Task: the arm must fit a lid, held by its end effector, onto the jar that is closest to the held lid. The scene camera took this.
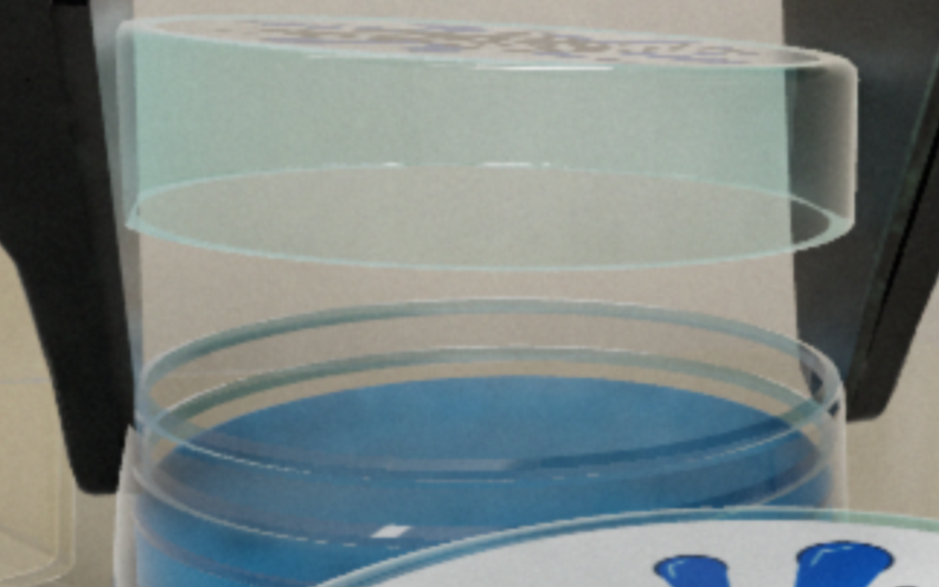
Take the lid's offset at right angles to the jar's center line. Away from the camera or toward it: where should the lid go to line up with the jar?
Toward it
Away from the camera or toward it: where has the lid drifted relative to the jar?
Away from it
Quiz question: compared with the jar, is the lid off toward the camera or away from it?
Away from it
